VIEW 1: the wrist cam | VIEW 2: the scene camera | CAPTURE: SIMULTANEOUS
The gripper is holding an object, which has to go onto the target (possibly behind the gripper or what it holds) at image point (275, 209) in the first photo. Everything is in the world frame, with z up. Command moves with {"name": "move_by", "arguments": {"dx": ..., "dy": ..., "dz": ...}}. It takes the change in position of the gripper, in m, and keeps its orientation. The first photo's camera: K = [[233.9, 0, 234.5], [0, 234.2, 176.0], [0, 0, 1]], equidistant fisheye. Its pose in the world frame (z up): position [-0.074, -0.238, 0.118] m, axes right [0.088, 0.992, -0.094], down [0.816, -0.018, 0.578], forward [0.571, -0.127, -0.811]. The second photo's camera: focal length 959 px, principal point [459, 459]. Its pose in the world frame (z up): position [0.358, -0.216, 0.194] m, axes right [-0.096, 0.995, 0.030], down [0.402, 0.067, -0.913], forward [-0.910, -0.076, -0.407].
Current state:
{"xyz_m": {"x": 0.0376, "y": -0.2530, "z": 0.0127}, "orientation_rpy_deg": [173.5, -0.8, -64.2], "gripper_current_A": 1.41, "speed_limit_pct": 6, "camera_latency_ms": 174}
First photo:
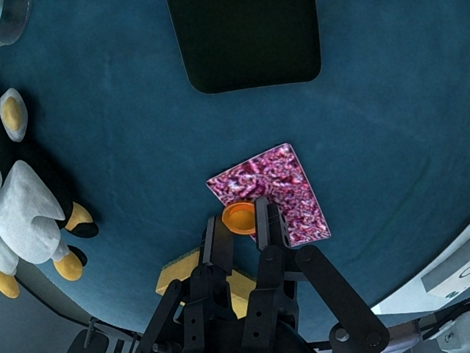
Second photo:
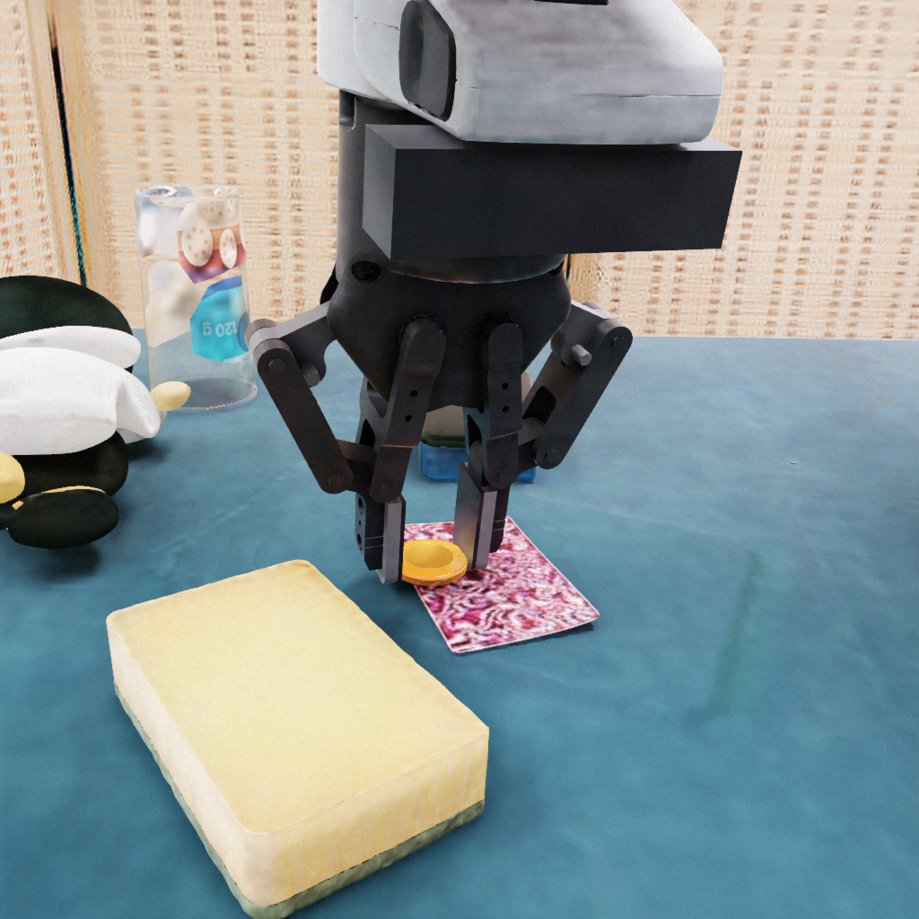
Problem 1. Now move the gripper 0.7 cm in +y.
{"name": "move_by", "arguments": {"dx": 0.0000, "dy": 0.0070, "dz": 0.0000}}
